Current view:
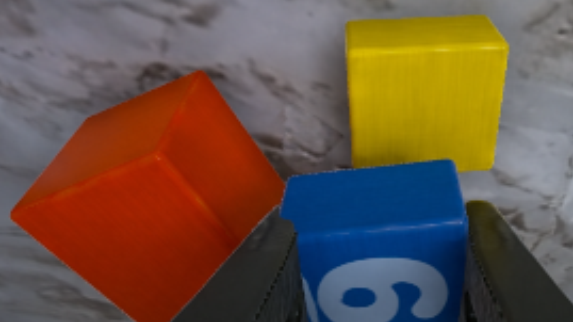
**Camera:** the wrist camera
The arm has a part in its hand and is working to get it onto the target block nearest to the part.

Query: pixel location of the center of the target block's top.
[427, 117]

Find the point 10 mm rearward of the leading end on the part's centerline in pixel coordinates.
[381, 269]

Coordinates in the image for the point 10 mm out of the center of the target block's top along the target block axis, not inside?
[437, 149]

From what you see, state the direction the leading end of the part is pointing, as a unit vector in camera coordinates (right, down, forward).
[-0.03, -0.52, 0.85]

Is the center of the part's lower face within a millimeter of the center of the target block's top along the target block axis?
No

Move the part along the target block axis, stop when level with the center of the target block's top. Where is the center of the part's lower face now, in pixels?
[376, 181]

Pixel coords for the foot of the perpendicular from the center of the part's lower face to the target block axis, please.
[439, 156]

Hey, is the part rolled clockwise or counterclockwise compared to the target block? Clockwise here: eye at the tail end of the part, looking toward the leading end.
Counterclockwise

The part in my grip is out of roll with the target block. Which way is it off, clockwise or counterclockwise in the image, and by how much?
Counterclockwise, by 7°.

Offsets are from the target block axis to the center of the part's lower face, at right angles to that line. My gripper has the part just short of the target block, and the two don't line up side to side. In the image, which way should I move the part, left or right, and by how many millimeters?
Right, 12 mm

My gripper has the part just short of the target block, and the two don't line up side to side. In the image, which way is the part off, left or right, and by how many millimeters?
Left, 12 mm

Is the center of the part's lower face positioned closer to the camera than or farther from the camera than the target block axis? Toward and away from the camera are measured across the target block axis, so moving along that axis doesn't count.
Farther

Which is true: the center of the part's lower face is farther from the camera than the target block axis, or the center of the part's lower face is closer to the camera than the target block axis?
Farther

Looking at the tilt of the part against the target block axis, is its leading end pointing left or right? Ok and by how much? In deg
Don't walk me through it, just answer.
4° right

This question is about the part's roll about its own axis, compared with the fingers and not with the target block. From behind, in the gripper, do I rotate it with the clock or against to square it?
with

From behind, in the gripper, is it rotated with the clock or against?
against
